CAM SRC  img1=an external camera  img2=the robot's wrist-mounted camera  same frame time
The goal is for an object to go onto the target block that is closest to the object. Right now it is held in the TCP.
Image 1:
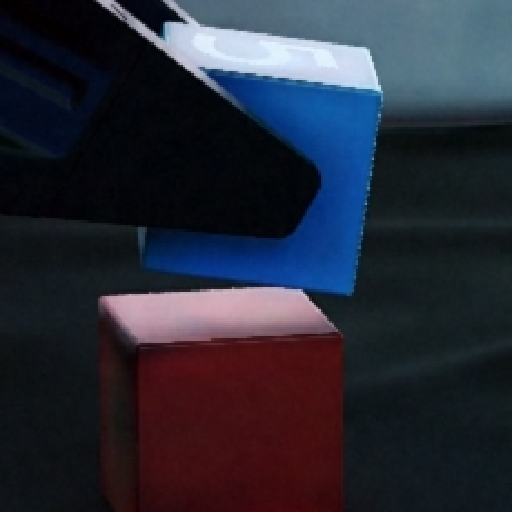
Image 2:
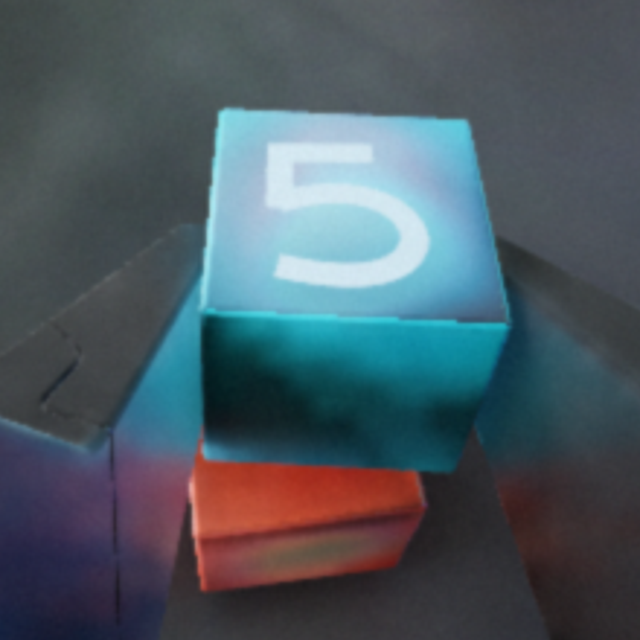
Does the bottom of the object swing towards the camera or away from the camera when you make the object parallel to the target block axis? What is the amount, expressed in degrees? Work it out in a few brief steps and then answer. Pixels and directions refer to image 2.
Bottom at (325, 359)
20 mm back along its center line: (340, 261)
If it were straight, that would be at (339, 282)
The difference has a component of 21.2 px away from the camera
At about 7.6 px/mm, that's 21.2 / 7.6 = 2.8 mm
Its back end leans asin(2.8 / 20) = 8° that way, so its bottom points towards the camera
Final answer: away, 8°
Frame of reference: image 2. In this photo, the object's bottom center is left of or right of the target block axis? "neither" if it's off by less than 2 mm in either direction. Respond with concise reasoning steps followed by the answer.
Bottom at (325, 359), target block at (294, 409)
Gap along the axis ≈ 9.0 mm
Pushed straight on, it lands at (320, 387)
Its miss has a component of 22.5 px right
Scale that way ≈ 7.34 px/mm
Offset = 22.5 / 7.34 = 3.1 mm
Final answer: right
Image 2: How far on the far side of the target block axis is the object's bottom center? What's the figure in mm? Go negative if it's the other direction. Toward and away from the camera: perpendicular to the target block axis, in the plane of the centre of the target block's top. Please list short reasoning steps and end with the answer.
Image 2: bottom at (325, 359), target block at (294, 409)
Image 1: bottom at (242, 258), target block at (219, 313)
Let g be the gap along the axis, d the offset away from image 2's camera, and s the offset to the right in image 2
s ≈ 3.1 mm
In image 2 it looks 6.7 mm out along the axis: 0.38 g + 0.93 d - 0.03 s = 6.7
In image 1 it looks 7.9 mm out along the axis: 0.97 g - 0.03 d - 0.25 s = 7.9
Solving: g = 9.1 mm, d = 3.6 mm
Final answer: 3.6
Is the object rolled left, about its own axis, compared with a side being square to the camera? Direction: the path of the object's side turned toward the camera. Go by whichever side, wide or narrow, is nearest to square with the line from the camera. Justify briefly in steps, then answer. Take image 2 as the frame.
Across its bottom, its midline runs from (211, 353) to (440, 365)
Square to the camera, that would run from (213, 339) to (441, 380)
So it's rolled about 9° right
Final answer: no
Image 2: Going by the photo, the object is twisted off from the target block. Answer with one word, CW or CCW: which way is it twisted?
CW
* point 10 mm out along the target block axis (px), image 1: (218, 245)
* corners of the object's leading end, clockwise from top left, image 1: (135, 219), (339, 245), (352, 298), (140, 271)
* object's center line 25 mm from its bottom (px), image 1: (266, 88)
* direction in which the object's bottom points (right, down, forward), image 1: [-0.16, 0.95, 0.25]
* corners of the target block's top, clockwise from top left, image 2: (176, 320), (380, 299), (431, 510), (192, 540)
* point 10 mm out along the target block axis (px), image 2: (298, 378)
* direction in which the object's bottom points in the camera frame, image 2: [-0.03, 0.73, 0.68]
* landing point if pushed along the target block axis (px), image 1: (242, 319)
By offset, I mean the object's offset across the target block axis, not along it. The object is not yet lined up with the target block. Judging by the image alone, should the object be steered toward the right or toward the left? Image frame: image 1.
Toward the left
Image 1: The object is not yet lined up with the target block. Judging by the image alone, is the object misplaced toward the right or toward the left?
Toward the right
